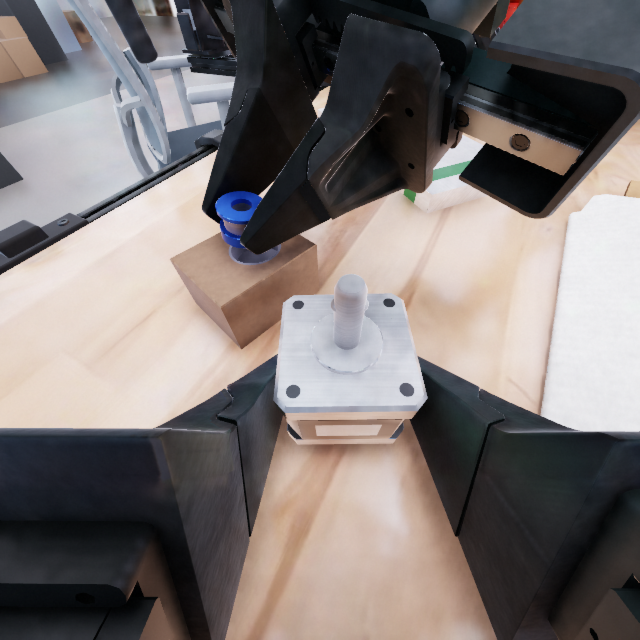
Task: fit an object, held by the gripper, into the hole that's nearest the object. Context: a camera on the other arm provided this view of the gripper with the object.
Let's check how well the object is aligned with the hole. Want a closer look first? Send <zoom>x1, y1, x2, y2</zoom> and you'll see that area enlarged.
<zoom>200, 210, 300, 310</zoom>
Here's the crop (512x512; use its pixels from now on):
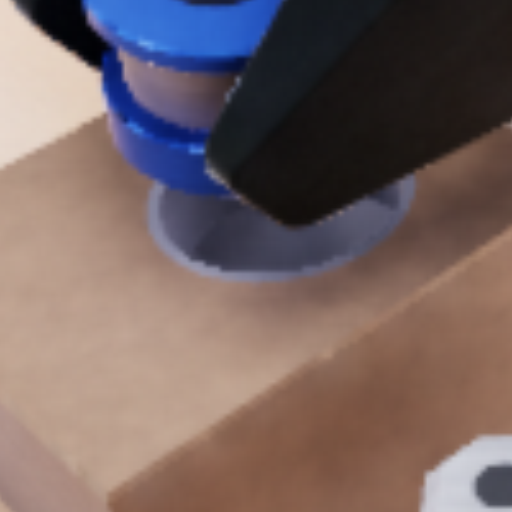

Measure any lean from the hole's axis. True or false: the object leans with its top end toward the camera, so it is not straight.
True

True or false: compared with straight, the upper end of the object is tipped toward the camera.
True

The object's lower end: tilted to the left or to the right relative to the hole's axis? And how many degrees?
left, 7.3°

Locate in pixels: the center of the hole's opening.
(281, 192)

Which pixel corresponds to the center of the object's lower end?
(231, 120)

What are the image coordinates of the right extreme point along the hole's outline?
(400, 165)

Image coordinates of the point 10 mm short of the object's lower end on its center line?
(218, 19)

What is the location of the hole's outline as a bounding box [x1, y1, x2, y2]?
[159, 118, 404, 273]

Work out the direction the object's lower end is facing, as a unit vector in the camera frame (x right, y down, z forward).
[-0.12, 0.56, 0.82]

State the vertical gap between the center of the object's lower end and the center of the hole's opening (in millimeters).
8.2 mm

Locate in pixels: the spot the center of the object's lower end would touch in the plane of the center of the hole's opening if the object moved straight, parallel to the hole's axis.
(253, 197)

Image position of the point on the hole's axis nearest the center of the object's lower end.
(261, 114)

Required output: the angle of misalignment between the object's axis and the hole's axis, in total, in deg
9.1°
